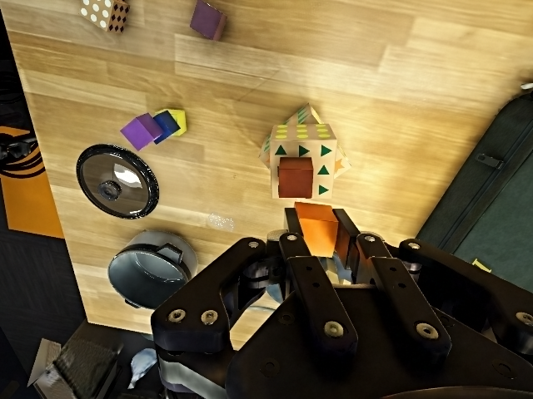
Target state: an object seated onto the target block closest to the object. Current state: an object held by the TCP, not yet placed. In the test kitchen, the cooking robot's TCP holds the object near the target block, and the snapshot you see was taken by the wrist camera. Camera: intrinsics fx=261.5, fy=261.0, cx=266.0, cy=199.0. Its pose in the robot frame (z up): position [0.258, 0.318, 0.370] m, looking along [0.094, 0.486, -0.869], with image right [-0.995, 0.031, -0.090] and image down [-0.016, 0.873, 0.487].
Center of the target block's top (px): (295, 184)
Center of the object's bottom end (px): (309, 219)
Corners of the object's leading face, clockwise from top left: (294, 201), (331, 205), (323, 237), (288, 233)
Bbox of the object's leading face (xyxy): [288, 201, 331, 237]
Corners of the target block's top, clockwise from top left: (278, 168), (313, 168), (312, 198), (278, 198)
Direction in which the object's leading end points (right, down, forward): [-0.01, -0.38, 0.93]
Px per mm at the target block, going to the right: 1.3
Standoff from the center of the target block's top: 24.9 mm
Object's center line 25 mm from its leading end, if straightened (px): (311, 242)
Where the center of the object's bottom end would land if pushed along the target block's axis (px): (307, 202)
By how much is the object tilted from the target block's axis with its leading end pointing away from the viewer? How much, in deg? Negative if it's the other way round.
7
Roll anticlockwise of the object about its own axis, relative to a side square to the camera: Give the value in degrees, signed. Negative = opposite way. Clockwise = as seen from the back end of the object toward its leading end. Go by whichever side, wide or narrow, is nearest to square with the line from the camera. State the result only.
-28
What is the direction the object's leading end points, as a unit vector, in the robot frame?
[0.10, 0.12, -0.99]
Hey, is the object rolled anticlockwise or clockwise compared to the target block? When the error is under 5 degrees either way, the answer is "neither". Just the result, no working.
Clockwise
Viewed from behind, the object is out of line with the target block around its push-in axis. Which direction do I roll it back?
Counterclockwise
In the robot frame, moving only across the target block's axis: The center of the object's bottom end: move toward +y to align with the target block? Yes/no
No
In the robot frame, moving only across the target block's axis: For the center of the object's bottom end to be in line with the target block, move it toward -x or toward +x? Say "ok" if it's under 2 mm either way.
+x
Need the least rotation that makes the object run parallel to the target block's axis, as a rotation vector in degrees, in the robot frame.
[-7, 6, 0]
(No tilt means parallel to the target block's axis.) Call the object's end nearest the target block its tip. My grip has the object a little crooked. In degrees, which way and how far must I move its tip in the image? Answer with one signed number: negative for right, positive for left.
-6°
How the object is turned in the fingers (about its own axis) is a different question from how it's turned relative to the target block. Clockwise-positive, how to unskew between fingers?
-6°
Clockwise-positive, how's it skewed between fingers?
+6°
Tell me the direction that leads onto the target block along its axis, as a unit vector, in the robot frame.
[0.00, 0.00, -1.00]
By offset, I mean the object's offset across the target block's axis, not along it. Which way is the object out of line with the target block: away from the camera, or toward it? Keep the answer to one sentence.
It is out of line away from the camera.
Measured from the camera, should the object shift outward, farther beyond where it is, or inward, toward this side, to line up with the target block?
Inward
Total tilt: 9 degrees
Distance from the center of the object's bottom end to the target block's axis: 18.4 mm
